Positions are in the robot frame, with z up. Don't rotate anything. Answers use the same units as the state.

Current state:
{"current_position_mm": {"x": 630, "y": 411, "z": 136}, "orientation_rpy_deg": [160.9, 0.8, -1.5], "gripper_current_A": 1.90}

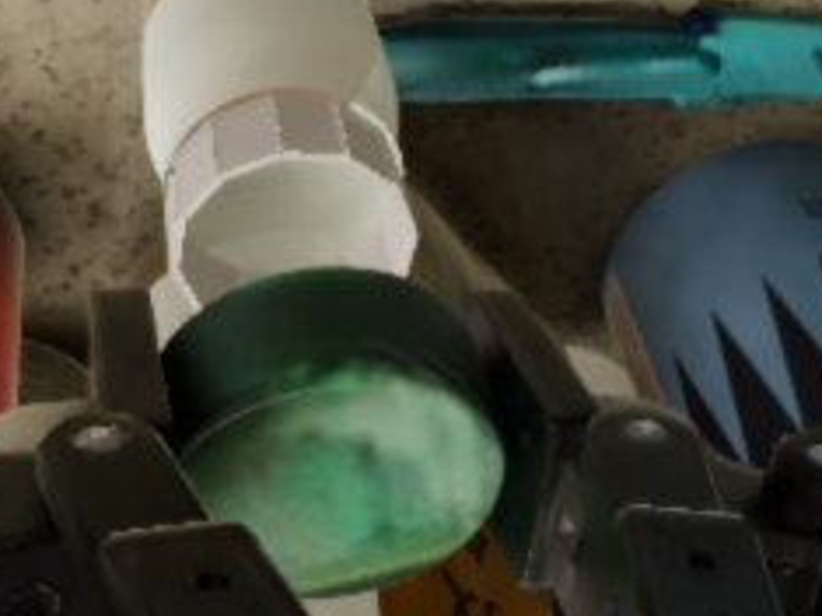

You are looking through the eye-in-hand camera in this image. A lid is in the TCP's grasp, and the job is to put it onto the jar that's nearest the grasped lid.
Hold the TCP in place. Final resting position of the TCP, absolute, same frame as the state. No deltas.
{"x": 630, "y": 411, "z": 136}
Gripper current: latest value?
1.90 A
